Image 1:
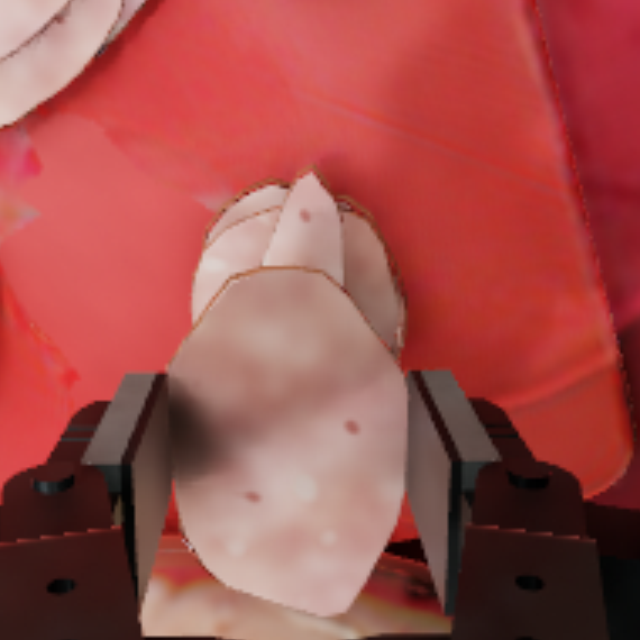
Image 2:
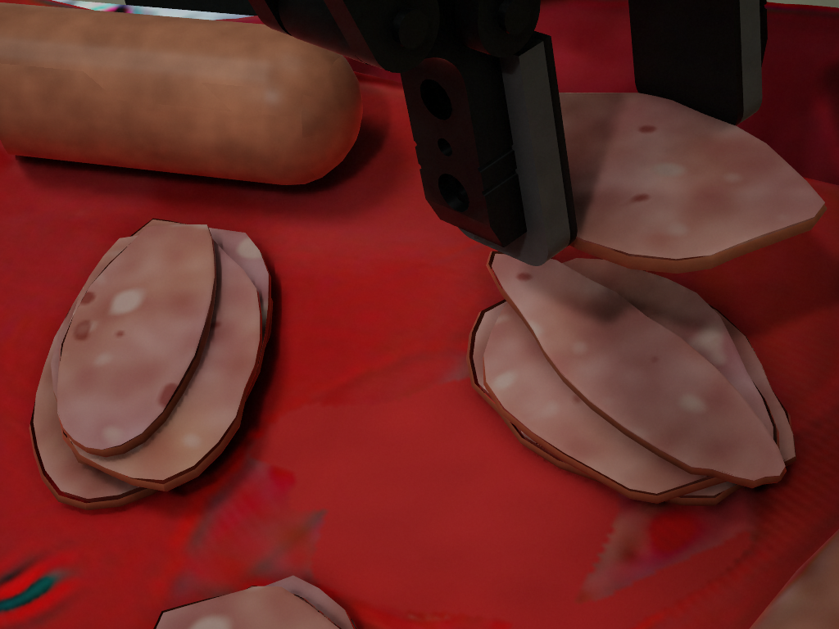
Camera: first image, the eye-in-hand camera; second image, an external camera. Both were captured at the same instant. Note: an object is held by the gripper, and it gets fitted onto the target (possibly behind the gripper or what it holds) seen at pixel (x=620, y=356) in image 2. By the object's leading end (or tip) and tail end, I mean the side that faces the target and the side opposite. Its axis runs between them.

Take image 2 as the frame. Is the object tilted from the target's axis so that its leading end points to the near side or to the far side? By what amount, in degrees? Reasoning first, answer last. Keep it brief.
If it were straight, the object would be seen about 46° from end-on
It's seen about 56° from end-on
Its tail end leans 56 - 46 = 10° to the far side, so its leading end points to the near side
So: 10° to the near side
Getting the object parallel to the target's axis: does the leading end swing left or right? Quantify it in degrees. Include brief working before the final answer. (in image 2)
Leading end at (626, 181)
10 mm back along its center line: (622, 128)
If it were straight, that would be at (624, 135)
The difference has a component of 1.0 px left
At about 6.37 px/mm, that's 1.0 / 6.37 = 0.2 mm
Its tail end leans asin(0.2 / 10) = 1° that way, so its leading end points right
So: 1° left
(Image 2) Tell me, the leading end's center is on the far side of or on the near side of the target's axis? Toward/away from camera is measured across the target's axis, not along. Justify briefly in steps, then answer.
Image 2: leading end at (626, 181), target at (620, 356)
Image 1: leading end at (286, 444), target at (287, 336)
Let g be the gap along the axis, d the offset away from image 2's camera, and s the offset to the right in image 2
s ≈ 2.3 mm
In image 2 it looks 28.5 mm out along the axis: 0.64 g + 0.77 d = 28.5
In image 1 it looks 17.9 mm out along the axis: 0.48 g - 0.71 d + 0.52 s = 17.9
Solving: g = 40.2 mm, d = 3.6 mm
So: far side
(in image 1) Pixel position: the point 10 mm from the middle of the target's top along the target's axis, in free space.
(282, 359)
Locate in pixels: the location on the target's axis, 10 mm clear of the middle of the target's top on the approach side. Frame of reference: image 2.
(618, 320)
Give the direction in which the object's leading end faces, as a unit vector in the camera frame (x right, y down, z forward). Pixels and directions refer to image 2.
[0.13, 0.78, 0.61]
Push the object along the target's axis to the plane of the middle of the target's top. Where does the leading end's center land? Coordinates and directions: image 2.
(632, 341)
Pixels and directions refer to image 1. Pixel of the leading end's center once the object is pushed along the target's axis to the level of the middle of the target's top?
(306, 334)
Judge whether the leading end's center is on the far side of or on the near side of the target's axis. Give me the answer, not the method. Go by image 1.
near side
